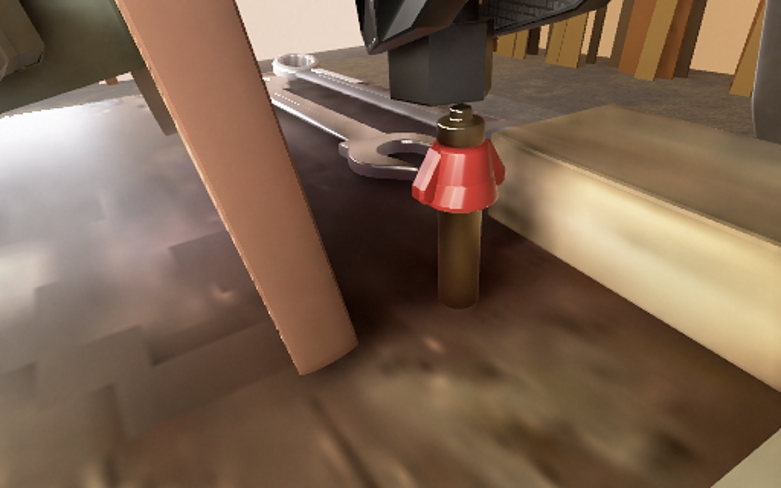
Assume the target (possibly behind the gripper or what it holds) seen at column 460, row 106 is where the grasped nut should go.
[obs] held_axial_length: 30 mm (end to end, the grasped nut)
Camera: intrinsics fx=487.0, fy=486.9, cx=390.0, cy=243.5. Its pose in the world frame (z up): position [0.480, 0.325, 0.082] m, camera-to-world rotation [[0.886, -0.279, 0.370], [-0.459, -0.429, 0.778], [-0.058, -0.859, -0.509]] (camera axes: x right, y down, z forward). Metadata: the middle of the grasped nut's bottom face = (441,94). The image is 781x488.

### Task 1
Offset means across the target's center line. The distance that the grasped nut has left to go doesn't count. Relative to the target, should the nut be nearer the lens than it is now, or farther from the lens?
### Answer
Nearer
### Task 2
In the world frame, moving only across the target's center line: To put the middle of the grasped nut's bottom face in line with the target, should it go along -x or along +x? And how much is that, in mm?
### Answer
-x, 1.0 mm
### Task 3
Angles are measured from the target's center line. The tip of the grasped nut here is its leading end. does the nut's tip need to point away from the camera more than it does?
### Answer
yes
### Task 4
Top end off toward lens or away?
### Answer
away
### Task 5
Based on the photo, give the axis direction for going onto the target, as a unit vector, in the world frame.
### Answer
[0.00, 0.00, -1.00]
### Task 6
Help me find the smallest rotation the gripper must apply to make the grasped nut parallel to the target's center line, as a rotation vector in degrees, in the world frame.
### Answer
[1, -1, 0]
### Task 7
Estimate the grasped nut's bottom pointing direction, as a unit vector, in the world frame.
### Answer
[-0.02, -0.03, -1.00]
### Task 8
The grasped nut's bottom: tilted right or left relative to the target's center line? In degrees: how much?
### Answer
0°
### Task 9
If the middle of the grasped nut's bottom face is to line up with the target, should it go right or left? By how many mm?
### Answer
Right, 4.4 mm
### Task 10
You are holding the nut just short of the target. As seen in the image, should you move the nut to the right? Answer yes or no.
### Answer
Yes
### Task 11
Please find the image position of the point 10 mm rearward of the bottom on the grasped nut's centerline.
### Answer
(441,49)
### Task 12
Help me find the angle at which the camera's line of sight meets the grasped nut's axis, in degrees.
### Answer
78°
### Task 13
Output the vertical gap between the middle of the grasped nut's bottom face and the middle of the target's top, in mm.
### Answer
0.6 mm
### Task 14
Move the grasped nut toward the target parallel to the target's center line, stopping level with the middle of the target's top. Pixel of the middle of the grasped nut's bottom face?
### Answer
(441,97)
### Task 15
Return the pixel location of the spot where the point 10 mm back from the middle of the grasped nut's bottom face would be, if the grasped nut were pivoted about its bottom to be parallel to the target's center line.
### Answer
(441,49)
